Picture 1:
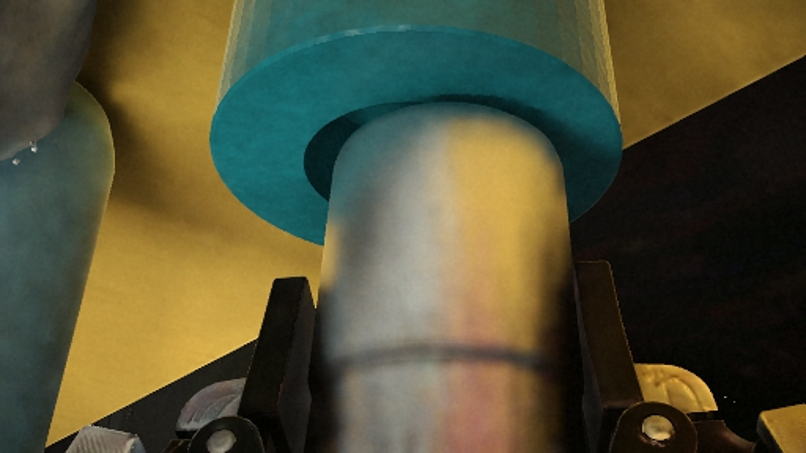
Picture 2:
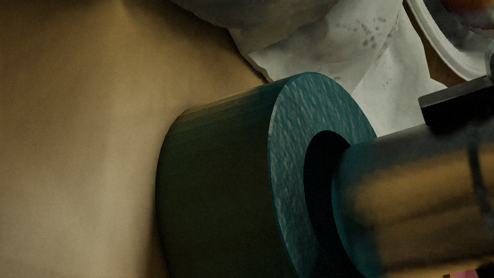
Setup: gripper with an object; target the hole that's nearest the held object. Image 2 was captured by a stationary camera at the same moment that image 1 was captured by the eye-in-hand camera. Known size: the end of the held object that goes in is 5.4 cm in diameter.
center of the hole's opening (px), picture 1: [414, 171]
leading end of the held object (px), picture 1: [447, 163]
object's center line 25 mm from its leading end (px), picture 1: [446, 256]
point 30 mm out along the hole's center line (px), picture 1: [412, 281]
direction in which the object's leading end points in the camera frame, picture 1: [0.04, -0.87, 0.50]
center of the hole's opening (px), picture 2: [342, 203]
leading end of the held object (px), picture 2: [361, 217]
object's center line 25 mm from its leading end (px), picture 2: [422, 202]
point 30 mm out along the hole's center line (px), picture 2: [416, 185]
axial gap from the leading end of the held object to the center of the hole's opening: 2.3 mm
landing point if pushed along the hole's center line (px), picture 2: [356, 218]
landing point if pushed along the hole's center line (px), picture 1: [447, 155]
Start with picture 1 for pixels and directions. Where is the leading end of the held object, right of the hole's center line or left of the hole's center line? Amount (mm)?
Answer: 7.9 mm right
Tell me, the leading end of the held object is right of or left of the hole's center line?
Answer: right
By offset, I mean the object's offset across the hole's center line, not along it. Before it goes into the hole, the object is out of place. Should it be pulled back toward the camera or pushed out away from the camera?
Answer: Pushed out
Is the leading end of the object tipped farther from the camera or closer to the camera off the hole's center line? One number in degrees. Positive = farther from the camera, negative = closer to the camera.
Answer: 0
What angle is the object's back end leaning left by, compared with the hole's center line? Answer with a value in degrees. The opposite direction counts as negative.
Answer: +1
